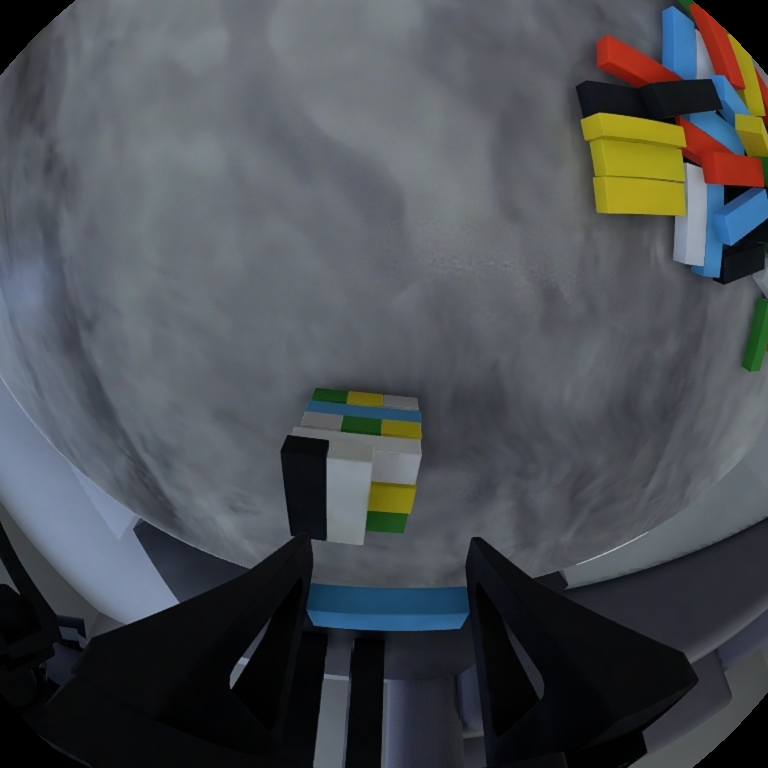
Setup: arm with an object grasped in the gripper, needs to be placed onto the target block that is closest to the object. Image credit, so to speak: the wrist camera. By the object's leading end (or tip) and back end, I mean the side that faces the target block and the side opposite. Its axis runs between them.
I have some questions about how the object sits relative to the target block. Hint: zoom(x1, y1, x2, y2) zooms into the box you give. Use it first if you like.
zoom(250, 440, 510, 700)
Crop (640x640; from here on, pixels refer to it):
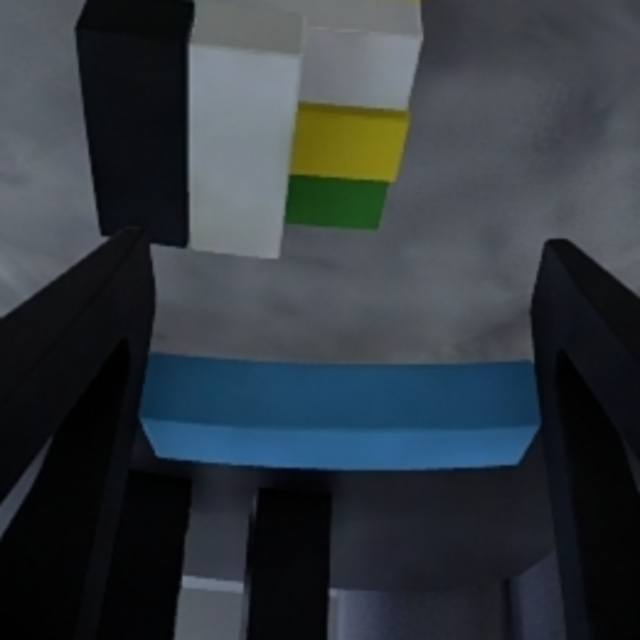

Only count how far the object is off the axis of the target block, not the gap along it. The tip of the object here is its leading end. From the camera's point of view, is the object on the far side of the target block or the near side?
The far side

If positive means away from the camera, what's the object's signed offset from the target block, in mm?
+2.0 mm

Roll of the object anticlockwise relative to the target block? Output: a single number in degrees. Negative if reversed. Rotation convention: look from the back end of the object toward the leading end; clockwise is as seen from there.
4.3

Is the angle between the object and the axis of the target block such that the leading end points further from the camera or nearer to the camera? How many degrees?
1.2° nearer
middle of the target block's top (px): [346, 149]
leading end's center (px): [340, 386]
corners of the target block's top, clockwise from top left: [291, 111], [411, 120], [397, 183], [286, 175]
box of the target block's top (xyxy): [286, 111, 411, 183]
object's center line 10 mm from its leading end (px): [338, 450]
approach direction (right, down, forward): [0.02, -0.47, 0.88]
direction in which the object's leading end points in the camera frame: [0.02, -0.49, 0.87]
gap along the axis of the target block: 44.6 mm
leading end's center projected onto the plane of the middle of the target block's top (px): [344, 157]
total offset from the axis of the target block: 2.0 mm
